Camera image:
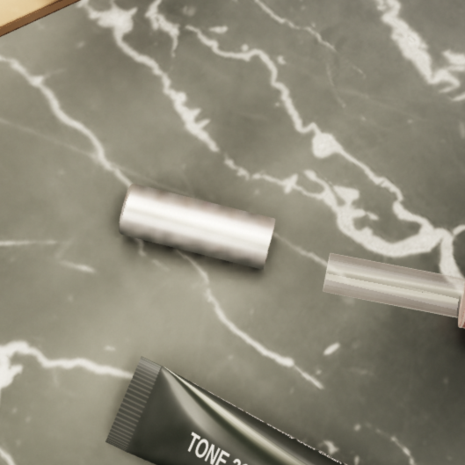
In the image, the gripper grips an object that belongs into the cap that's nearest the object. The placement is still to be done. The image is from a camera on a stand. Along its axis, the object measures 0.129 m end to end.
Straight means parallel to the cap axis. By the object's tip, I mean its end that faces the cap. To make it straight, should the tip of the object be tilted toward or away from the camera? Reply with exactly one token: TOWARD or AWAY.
TOWARD
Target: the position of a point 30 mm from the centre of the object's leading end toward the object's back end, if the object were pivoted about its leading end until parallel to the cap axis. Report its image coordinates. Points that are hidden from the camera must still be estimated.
[435, 299]
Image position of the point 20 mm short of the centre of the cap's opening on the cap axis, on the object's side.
[342, 262]
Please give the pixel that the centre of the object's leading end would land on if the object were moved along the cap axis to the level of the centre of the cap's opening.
[266, 257]
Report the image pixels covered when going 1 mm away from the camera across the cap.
0.1
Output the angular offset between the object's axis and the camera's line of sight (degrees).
88.6 degrees
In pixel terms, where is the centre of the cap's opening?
[269, 244]
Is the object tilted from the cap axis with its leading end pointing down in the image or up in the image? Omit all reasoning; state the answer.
Down
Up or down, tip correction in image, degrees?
Up 3.0°
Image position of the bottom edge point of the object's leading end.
[322, 291]
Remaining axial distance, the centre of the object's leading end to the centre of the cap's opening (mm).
16.5 mm
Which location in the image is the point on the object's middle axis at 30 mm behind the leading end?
[438, 294]
